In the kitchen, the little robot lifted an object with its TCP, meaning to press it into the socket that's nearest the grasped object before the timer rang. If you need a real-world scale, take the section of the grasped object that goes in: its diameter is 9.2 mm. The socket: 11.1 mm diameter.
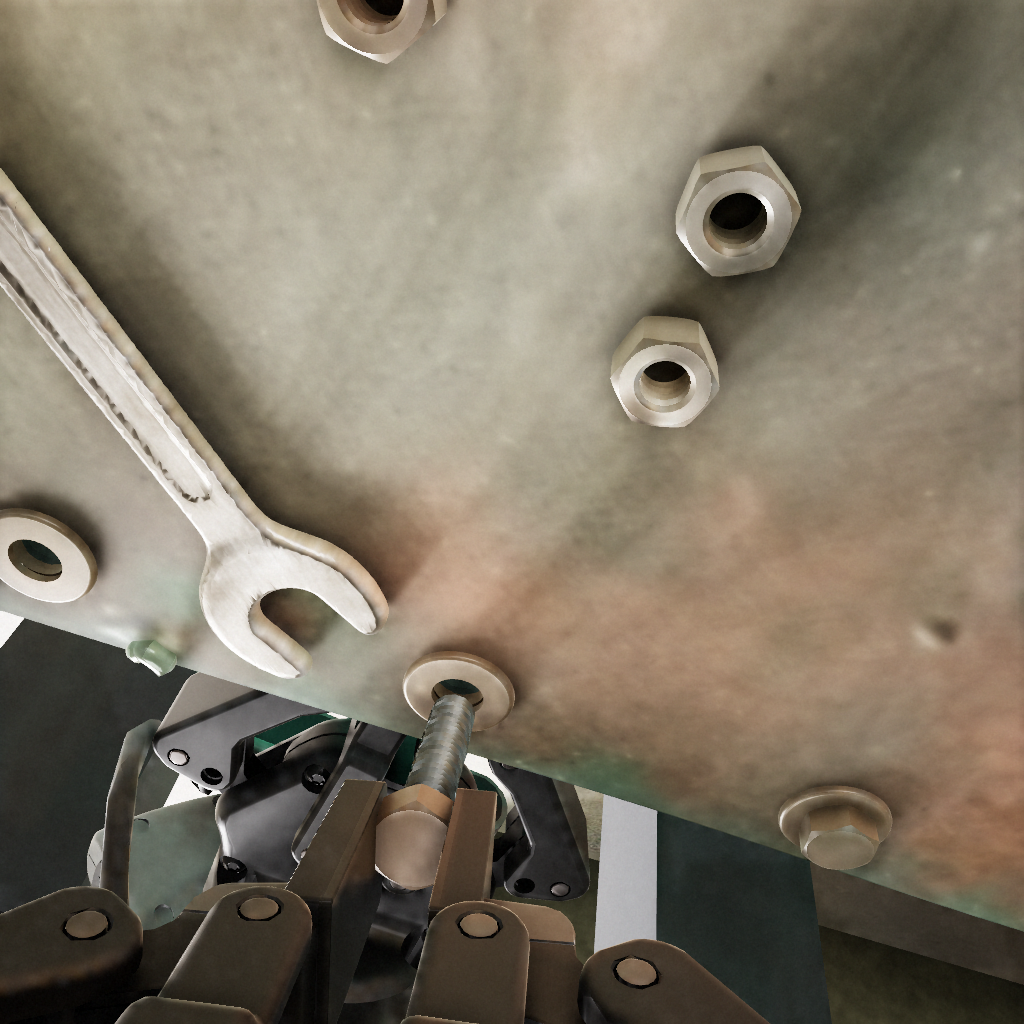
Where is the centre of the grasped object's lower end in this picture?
(453, 712)
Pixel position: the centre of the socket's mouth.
(457, 696)
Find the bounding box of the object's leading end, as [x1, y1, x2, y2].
[431, 692, 475, 732]
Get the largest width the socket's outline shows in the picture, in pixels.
53 px
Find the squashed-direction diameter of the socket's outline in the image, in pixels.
35 px
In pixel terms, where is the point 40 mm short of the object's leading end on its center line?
(420, 825)
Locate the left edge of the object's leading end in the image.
(431, 707)
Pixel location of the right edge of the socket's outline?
(483, 702)
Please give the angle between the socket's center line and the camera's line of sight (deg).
49°
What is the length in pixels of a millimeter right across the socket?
4.7
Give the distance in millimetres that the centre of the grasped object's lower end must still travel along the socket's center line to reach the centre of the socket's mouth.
5.1 mm
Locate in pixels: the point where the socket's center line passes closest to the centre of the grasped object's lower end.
(453, 715)
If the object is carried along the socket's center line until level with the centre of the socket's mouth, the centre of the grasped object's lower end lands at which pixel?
(457, 694)
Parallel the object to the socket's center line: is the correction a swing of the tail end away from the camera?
yes
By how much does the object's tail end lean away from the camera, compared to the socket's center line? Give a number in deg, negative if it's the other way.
-22
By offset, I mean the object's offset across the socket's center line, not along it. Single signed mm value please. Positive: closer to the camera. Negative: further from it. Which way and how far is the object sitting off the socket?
0.7
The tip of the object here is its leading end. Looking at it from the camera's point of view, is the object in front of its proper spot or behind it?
front
